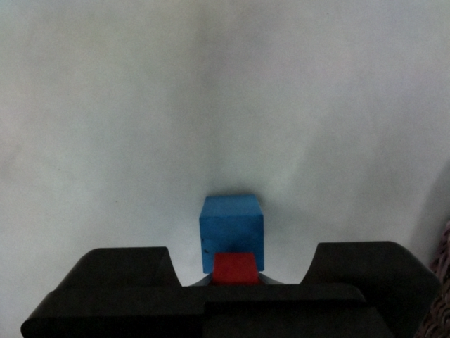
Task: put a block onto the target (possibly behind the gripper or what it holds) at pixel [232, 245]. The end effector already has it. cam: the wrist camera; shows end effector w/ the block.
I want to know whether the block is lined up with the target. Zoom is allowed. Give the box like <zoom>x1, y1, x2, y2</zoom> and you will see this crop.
<zoom>140, 180, 290, 330</zoom>
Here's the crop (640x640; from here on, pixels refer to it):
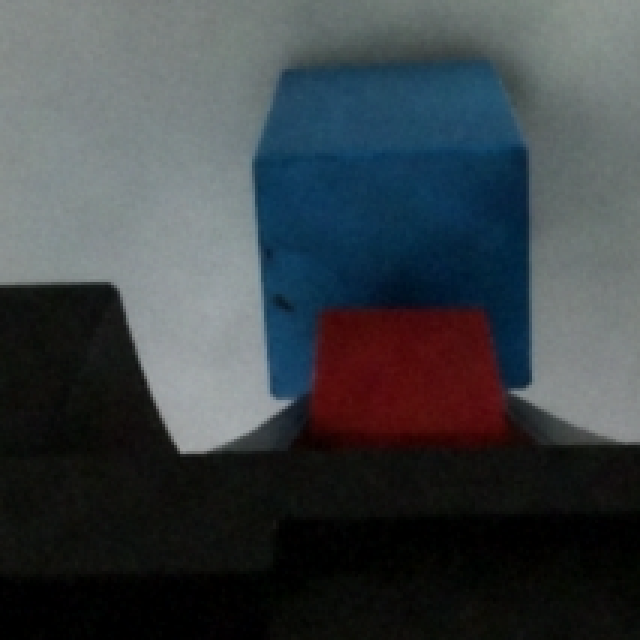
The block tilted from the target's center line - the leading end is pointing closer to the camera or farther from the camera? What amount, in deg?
closer, 2°
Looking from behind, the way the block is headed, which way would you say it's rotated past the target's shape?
Clockwise.
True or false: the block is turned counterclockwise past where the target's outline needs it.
False
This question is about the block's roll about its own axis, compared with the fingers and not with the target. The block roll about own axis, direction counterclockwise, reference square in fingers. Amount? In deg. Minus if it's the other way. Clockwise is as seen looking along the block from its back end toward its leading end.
-1
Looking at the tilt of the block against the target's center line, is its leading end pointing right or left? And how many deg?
0°
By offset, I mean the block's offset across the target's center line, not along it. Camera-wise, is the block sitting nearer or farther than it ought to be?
farther
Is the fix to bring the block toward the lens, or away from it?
Toward the lens, 14.0 mm.
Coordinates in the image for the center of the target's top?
x=395, y=278
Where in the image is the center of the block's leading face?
x=402, y=381
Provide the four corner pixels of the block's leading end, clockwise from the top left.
x=319, y=307, x=485, y=306, x=482, y=453, x=323, y=453
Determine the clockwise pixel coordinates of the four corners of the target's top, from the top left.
x=249, y=157, x=529, y=145, x=533, y=393, x=269, y=403
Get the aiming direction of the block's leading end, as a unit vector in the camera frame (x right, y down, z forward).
[0.01, -0.23, 0.97]
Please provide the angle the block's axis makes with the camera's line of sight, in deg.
39°
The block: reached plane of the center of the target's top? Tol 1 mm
no
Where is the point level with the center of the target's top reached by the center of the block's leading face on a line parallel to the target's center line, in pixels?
x=401, y=346
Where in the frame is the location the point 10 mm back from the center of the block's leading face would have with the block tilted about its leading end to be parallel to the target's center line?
x=404, y=422
